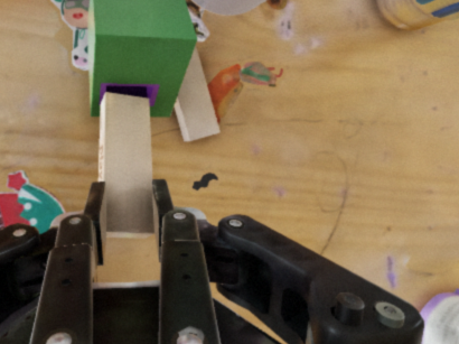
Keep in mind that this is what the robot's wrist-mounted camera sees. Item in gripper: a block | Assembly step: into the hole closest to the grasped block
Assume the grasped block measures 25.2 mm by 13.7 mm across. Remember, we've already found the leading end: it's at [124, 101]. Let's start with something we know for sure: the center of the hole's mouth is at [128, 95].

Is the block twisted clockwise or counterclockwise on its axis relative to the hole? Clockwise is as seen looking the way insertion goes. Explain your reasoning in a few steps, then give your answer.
Across its leading end, its midline runs from [102, 97] to [145, 104]
Matched to the hole, that would run from [102, 99] to [146, 102]
So it's rolled about 8° clockwise
Final answer: Clockwise

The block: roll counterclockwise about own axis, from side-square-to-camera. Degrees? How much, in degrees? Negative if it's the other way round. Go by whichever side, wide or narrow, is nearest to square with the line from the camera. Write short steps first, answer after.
Across its leading end, its midline runs from [102, 97] to [145, 104]
Square to the camera, that would run from [102, 101] to [146, 101]
So it's rolled about 15° clockwise
Final answer: -15

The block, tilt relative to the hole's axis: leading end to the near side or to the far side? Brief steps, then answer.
If it were straight, the block would be seen about 50° from end-on
It's seen about 58° from end-on
Its back end leans 58 - 50 = 8° to the far side, so its leading end points to the near side
Final answer: Near side

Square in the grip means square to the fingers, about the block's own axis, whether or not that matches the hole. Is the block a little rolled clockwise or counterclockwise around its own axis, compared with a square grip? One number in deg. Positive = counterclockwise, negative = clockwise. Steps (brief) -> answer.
Across its leading end, its midline runs from [102, 97] to [145, 104]
Square in the fingers, that would run from [102, 101] to [146, 100]
So it's rolled about 17° clockwise
Final answer: -17
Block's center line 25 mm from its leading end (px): [124, 140]
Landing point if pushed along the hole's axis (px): [123, 95]
